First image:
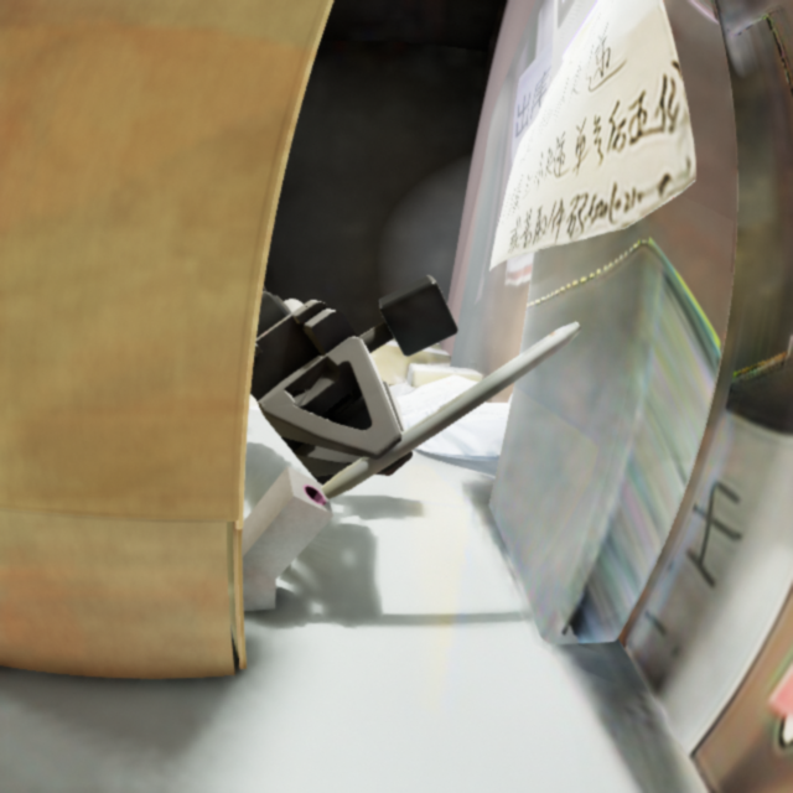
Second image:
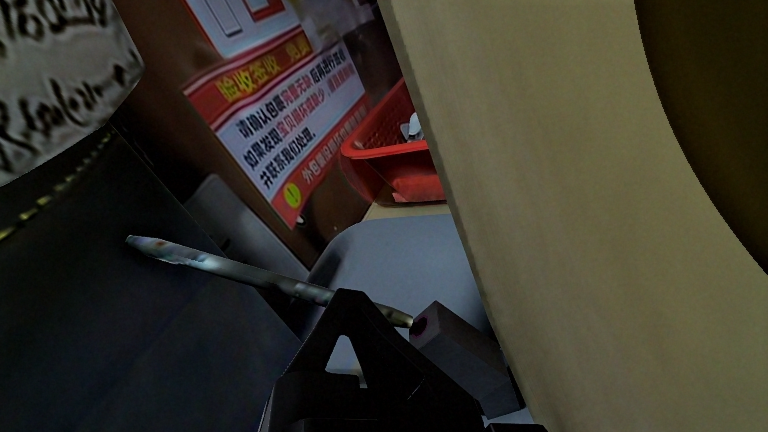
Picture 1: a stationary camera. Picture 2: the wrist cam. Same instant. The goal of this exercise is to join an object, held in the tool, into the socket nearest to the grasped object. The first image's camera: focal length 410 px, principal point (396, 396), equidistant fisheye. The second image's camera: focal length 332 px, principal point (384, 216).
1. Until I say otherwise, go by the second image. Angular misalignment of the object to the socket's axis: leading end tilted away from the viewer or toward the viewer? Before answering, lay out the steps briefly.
If it were straight, the object would be seen about 62° from end-on
It's seen about 74° from end-on
Its tail end leans 74 - 62 = 12° away from the viewer, so its leading end points toward the viewer
Answer: Toward
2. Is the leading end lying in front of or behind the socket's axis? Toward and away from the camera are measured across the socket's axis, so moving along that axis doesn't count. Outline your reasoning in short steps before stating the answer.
The second image: leading end at (410, 322), socket at (420, 326)
The first image: leading end at (325, 493), socket at (314, 494)
Let g be the gap along the axis, d the offset away from the second image's camera, and s the offset downward in the second image
s ≈ 0.8 mm
In the second image it looks 5.0 mm out along the axis: 0.87 g + 0.49 d = 5.0
In the first image it looks 3.0 mm across the axis (right is positive): 0.91 d + 0.42 s = 3.0
Solving: g = 4.1 mm, d = 2.9 mm
Answer: Behind
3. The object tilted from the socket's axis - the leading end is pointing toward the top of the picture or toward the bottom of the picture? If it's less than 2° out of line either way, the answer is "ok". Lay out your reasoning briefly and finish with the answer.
Leading end at (410, 322)
50 mm back along its center line: (316, 294)
If it were straight, that would be at (331, 268)
The difference has a component of 31.0 px toward the bottom of the picture
At about 2.14 px/mm, that's 31.0 / 2.14 = 14.5 mm
Its tail end leans asin(14.5 / 50) = 17° that way, so its leading end points toward the top of the picture
Answer: Up
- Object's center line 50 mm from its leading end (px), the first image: (422, 430)
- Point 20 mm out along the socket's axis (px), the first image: (342, 461)
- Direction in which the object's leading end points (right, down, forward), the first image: [-0.84, 0.54, -0.08]
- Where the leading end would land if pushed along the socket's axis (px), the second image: (416, 326)
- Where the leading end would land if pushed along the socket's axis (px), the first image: (319, 499)
